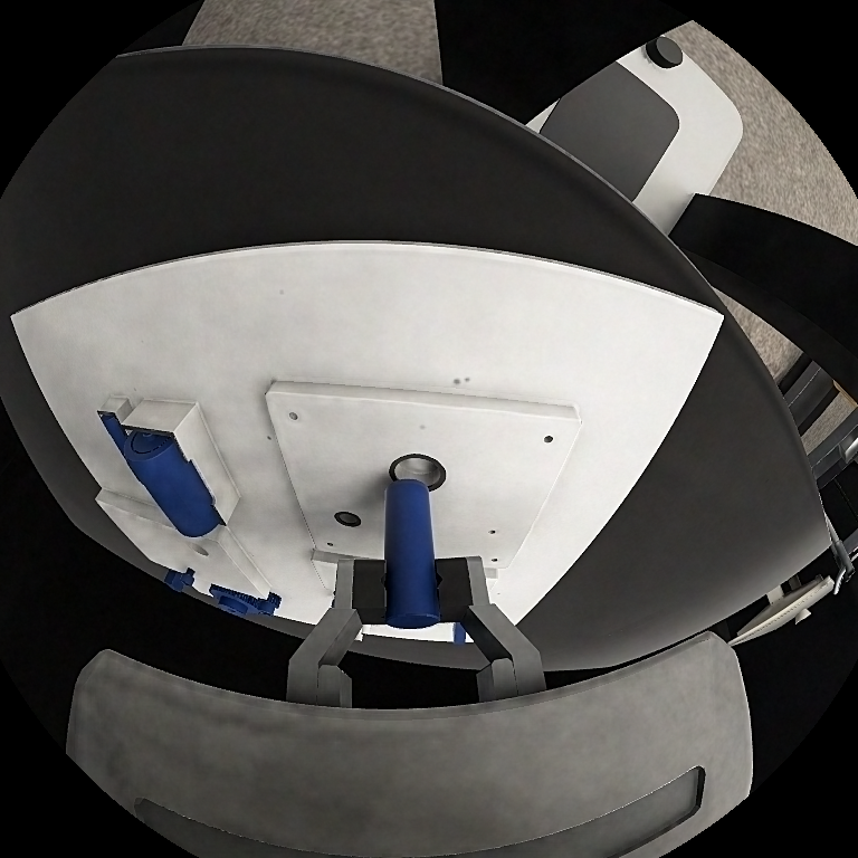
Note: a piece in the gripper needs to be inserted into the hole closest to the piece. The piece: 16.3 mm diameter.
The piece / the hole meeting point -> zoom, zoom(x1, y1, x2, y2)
zoom(310, 440, 540, 670)
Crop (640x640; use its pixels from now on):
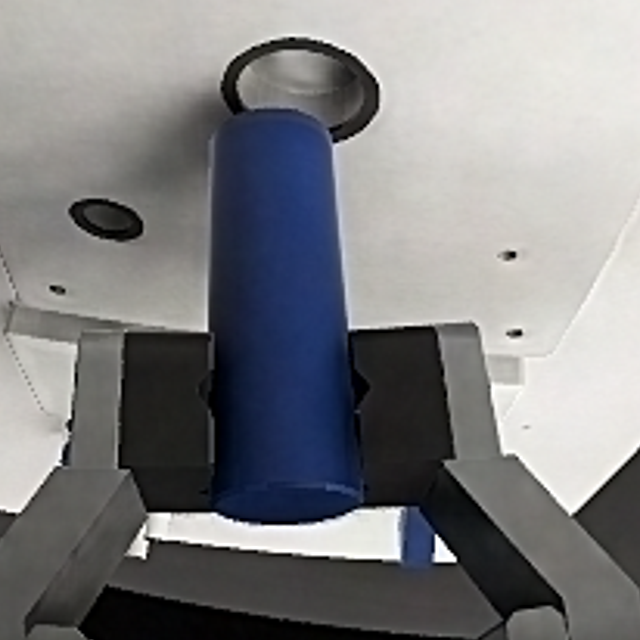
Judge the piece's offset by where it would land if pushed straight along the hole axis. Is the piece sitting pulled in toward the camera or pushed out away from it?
Pushed out away from the camera, 2.2 mm.
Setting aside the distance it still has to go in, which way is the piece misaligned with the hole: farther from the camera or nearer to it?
Farther
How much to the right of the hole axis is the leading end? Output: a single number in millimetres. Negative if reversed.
-3.1
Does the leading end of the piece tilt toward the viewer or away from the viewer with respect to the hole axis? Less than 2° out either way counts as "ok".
ok
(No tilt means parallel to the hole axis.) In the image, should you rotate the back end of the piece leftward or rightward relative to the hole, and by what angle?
Leftward, 7°
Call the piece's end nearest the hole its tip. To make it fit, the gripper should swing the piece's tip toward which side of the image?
Right
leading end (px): (271, 143)
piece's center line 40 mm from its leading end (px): (282, 424)
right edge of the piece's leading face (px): (331, 144)
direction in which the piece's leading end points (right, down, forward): [-0.07, -0.66, 0.75]
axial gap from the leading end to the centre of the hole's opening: 7.3 mm
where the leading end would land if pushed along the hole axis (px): (276, 102)
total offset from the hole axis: 3.8 mm
